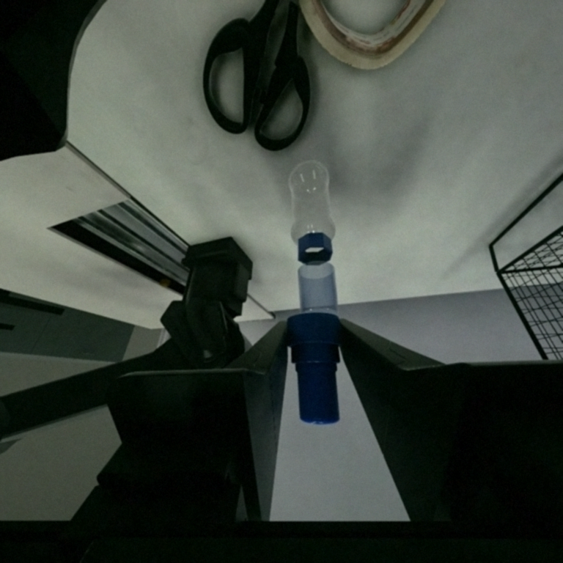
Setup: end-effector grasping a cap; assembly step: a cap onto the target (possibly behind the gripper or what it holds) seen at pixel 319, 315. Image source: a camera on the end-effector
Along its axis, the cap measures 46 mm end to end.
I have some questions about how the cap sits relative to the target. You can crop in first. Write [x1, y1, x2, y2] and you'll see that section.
[200, 250, 410, 460]
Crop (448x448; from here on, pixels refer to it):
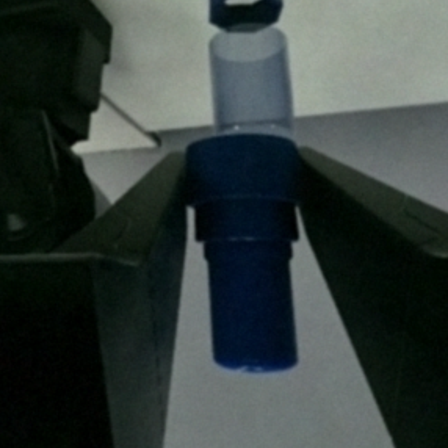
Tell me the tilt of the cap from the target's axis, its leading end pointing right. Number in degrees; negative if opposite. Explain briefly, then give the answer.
Leading end at x=239, y=148
30 mm back along its center line: x=249, y=281
If it were straight, that would be at x=248, y=281
The difference has a component of 1.4 px right
At about 4.6 px/mm, that's 1.4 / 4.6 = 0.3 mm
Its rear end leans asin(0.3 / 30) = 1° that way, so its leading end points left
Answer: -1
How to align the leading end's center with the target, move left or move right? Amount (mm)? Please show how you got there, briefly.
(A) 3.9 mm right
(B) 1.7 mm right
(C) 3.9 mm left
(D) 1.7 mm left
Leading end at x=239, y=148, target at x=254, y=139
Gap along the axis ≈ 2.8 mm
Pushed straight on, it lands at x=239, y=137
Its miss has a component of 15.5 px left
Scale that way ≈ 3.95 px/mm
Offset = 15.5 / 3.95 = 3.9 mm
Answer: A
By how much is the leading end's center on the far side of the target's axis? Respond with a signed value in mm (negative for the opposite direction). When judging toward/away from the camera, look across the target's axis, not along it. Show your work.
Leading end at x=239, y=148, target at x=254, y=139
Gap along the axis ≈ 2.8 mm
Pushed straight on, it lands at x=239, y=137
Its miss has a component of 2.0 px to the near side
Scale that way ≈ 1.2 px/mm
Offset = 2.0 / 1.2 = 1.7 mm
Answer: -1.7
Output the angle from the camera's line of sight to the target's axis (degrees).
72
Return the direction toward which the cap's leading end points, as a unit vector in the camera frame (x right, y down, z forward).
[0.00, -0.90, 0.44]
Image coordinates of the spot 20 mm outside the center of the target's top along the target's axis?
x=261, y=221
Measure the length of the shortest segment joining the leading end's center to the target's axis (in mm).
4.3
